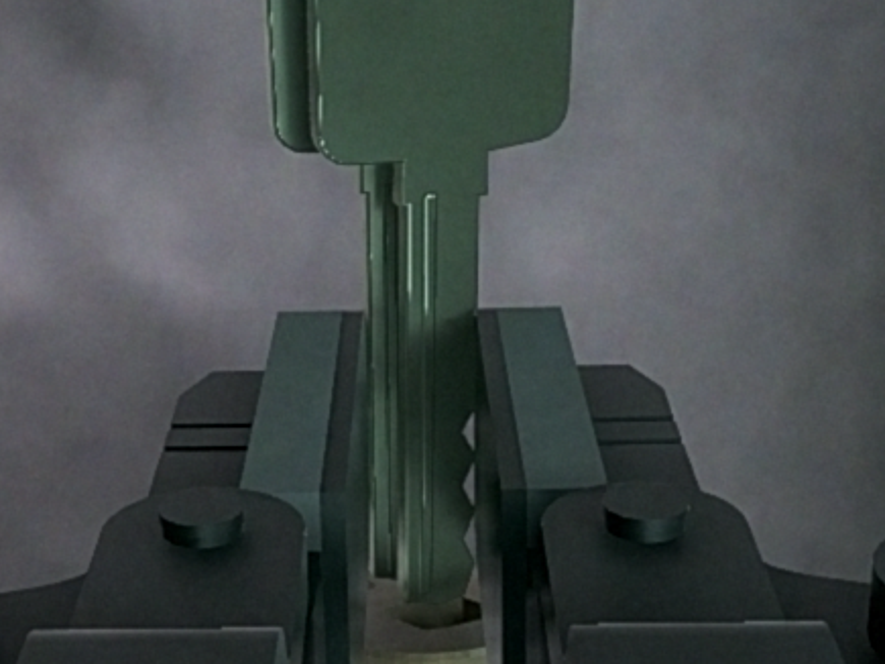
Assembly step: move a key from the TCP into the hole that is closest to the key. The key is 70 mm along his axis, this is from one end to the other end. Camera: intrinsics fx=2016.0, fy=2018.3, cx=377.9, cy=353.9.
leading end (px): [417, 589]
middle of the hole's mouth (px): [441, 612]
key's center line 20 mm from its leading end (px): [417, 378]
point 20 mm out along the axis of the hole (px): [424, 381]
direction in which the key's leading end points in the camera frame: [0.01, 0.89, 0.45]
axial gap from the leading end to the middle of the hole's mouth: 2.1 mm
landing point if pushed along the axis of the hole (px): [419, 613]
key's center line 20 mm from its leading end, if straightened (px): [400, 357]
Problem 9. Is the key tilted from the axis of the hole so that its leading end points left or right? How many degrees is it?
4° left
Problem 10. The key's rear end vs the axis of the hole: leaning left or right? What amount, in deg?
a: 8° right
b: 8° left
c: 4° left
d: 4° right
d
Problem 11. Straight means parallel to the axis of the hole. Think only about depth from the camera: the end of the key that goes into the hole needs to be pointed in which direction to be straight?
Toward the camera
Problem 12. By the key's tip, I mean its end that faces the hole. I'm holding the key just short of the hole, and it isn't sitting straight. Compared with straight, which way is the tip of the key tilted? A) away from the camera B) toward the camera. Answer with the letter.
A
